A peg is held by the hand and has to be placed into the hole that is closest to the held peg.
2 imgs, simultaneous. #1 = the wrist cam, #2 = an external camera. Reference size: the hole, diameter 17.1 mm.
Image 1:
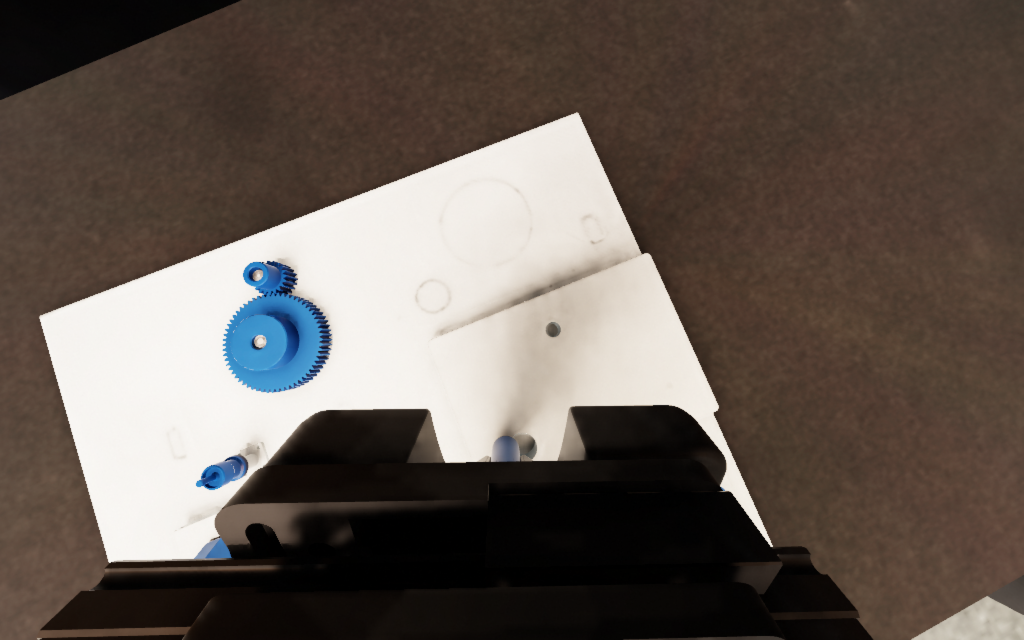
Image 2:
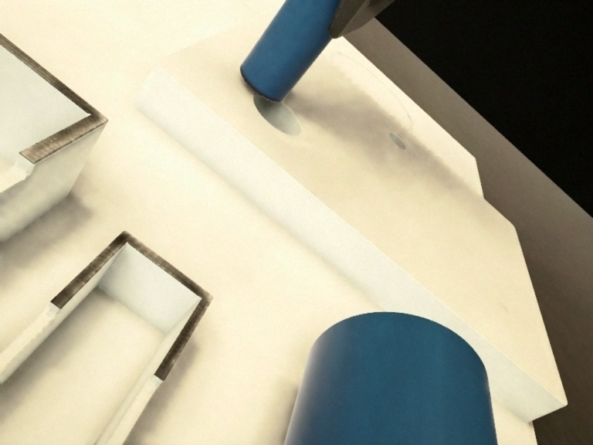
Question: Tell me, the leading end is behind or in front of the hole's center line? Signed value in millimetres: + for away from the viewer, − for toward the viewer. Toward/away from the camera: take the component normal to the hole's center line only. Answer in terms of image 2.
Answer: +4.2
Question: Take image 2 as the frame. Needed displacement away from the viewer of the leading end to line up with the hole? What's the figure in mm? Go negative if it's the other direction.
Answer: -4.2
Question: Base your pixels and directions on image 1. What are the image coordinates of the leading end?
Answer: (505, 449)
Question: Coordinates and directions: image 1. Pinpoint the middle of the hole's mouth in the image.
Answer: (522, 447)
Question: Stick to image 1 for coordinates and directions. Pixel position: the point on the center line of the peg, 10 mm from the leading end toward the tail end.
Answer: (505, 455)
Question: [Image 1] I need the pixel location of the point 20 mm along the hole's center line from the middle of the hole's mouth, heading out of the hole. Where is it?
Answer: (524, 460)
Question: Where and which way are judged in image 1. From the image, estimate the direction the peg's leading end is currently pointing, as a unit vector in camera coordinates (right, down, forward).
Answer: [-0.02, 0.07, 1.00]
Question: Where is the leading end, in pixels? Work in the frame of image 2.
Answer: (261, 83)
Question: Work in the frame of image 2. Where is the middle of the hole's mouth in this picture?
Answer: (278, 113)
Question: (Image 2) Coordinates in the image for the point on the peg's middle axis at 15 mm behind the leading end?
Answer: (291, 43)
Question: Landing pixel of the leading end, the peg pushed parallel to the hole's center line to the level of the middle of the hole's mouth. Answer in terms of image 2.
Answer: (257, 89)
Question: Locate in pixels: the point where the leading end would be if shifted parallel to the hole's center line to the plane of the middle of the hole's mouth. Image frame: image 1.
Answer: (505, 447)
